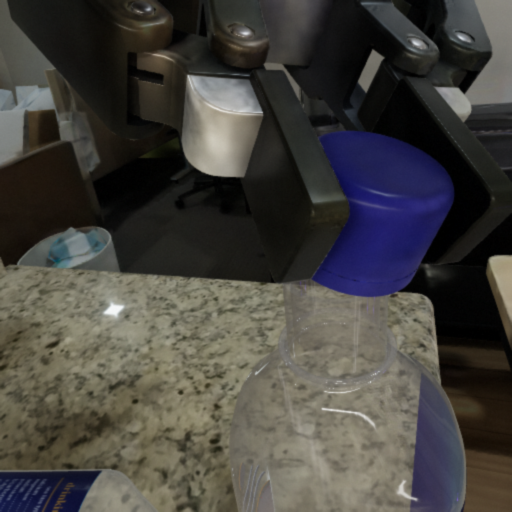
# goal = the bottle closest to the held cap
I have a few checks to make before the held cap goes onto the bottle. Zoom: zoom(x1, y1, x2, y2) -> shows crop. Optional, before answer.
zoom(180, 110, 450, 380)
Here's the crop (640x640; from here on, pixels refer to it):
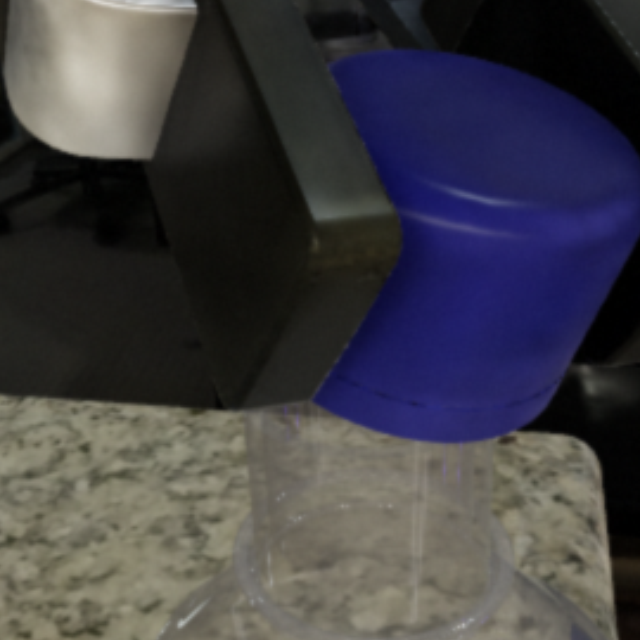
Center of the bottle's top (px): (365, 388)
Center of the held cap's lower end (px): (397, 329)
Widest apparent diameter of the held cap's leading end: 325 px
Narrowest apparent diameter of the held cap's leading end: 190 px
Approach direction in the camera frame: [0.10, 0.88, 0.46]
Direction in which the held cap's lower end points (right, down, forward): [-0.14, 0.75, 0.65]
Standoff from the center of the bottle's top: 8.2 mm
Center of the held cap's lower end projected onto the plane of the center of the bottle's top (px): (398, 403)
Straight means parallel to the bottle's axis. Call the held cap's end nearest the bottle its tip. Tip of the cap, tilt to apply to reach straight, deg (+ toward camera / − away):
11°
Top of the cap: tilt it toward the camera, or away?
Away
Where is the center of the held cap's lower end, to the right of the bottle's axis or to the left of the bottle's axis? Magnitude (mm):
3.2 mm right
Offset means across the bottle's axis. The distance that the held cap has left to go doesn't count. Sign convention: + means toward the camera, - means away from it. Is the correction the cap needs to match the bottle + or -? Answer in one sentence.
The correction is -.
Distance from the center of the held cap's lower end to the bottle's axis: 4.3 mm
